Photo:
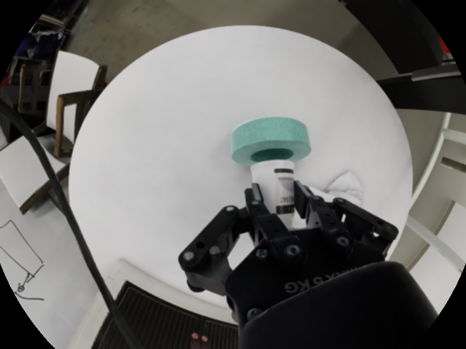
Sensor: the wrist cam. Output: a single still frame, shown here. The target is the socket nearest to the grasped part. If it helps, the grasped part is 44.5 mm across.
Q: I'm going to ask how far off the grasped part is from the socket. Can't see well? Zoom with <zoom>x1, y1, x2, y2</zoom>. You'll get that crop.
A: <zoom>210, 130, 330, 250</zoom>
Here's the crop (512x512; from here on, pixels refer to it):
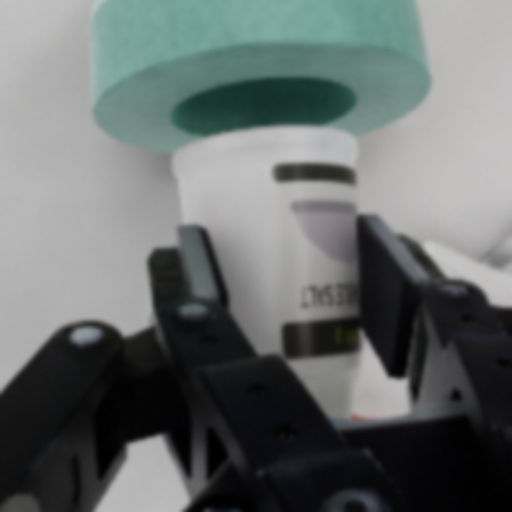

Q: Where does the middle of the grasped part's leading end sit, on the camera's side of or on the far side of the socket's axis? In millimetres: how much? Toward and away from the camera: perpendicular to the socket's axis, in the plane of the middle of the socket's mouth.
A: far side, 2.5 mm

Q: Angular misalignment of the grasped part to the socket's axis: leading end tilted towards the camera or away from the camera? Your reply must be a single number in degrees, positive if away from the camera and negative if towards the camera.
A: -2

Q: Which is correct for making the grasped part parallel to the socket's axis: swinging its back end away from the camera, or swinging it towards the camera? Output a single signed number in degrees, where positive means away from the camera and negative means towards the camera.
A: -2
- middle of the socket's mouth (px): (264, 111)
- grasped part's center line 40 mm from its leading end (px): (276, 318)
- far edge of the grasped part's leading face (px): (266, 166)
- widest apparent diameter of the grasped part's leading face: 185 px
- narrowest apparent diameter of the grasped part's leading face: 41 px
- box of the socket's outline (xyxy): [169, 77, 357, 138]
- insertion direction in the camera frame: [-0.04, -0.97, 0.22]
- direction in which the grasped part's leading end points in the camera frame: [-0.04, -0.98, 0.18]
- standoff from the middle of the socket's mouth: 8.3 mm
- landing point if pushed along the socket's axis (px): (260, 114)
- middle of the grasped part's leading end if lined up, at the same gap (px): (267, 145)
